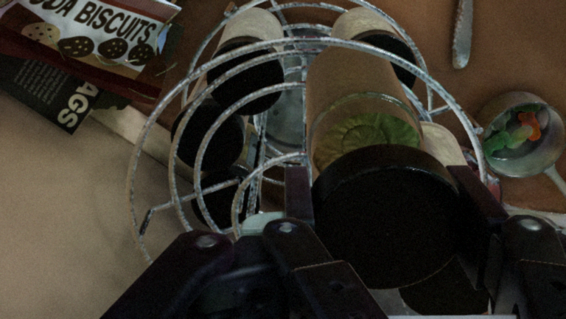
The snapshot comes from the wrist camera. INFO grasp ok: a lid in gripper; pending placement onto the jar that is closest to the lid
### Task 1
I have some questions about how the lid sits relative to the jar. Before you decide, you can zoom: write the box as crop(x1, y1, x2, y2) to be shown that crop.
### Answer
crop(240, 50, 500, 310)
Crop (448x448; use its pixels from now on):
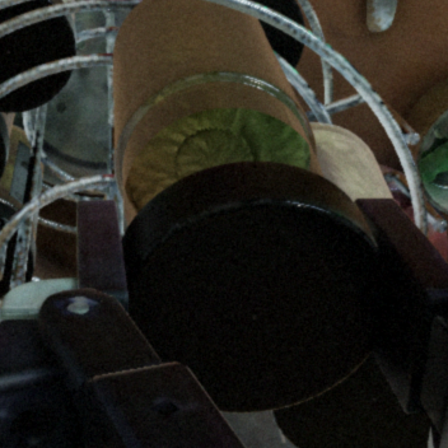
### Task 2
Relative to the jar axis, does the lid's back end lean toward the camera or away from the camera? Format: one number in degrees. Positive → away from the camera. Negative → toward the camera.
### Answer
5
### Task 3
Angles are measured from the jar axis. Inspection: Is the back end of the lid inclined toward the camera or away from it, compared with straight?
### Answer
The back end is inclined 5° away from the camera.
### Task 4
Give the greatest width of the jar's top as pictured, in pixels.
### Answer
178 px
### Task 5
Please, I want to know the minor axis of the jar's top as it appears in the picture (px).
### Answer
155 px
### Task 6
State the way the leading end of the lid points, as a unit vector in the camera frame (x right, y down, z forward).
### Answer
[0.00, -0.53, 0.85]
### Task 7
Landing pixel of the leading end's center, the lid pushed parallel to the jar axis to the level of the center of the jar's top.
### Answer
(217, 173)
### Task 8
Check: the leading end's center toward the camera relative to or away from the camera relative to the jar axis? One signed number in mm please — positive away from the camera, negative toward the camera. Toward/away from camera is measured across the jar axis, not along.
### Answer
0.4
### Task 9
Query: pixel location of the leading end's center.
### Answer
(241, 271)
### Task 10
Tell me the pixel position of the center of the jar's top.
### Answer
(216, 171)
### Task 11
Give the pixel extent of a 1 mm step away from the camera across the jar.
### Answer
4.2
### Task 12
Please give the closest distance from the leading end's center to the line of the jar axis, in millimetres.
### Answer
0.4 mm
